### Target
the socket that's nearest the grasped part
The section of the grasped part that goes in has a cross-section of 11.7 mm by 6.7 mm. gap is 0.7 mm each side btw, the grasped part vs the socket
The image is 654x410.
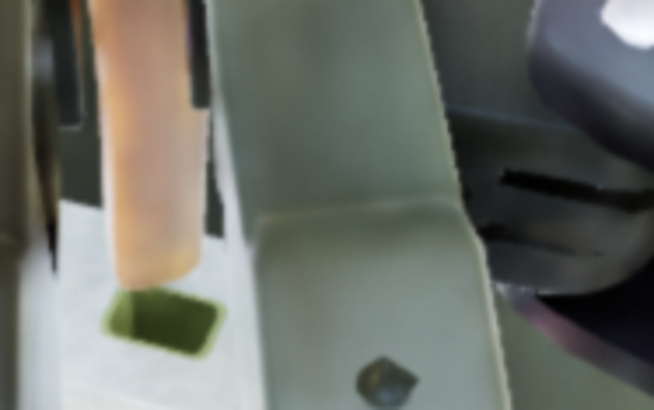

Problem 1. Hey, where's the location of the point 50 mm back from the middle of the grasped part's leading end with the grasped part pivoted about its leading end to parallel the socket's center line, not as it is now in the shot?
(134, 7)
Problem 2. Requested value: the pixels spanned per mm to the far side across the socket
6.6
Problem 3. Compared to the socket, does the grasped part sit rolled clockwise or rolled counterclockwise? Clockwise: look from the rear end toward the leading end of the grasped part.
counterclockwise
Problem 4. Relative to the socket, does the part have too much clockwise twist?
No.
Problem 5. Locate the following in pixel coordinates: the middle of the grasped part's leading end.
(155, 265)
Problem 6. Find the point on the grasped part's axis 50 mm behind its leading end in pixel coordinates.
(142, 89)
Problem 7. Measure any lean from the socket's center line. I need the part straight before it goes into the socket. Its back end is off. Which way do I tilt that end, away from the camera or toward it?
Away from the camera.
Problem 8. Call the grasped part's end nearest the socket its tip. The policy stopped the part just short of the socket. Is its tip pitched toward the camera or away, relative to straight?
Its tip is pitched away from the camera.
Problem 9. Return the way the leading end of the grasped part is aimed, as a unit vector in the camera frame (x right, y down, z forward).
[0.13, 0.43, 0.90]
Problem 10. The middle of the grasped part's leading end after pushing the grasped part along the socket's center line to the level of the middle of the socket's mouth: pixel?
(160, 317)
